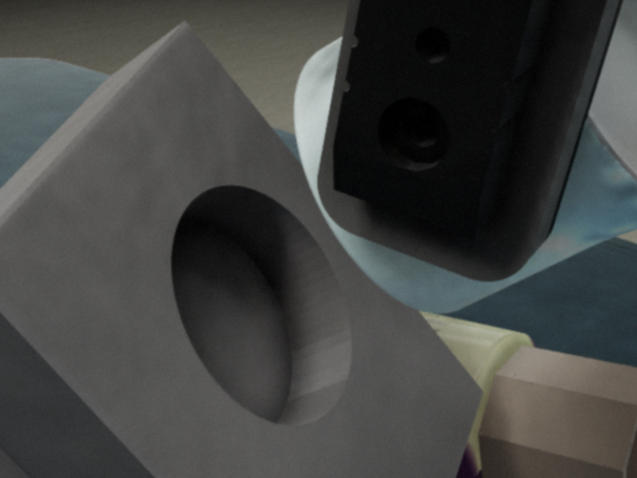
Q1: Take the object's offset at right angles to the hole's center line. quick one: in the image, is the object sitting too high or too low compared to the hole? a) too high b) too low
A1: a

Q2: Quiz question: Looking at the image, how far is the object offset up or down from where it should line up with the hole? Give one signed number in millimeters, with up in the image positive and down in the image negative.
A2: +7.3 mm

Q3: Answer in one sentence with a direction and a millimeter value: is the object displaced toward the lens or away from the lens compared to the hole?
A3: It is displaced 8.0 mm toward the lens.

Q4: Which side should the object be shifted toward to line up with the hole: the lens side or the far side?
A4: the far side

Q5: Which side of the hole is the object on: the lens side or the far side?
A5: the lens side
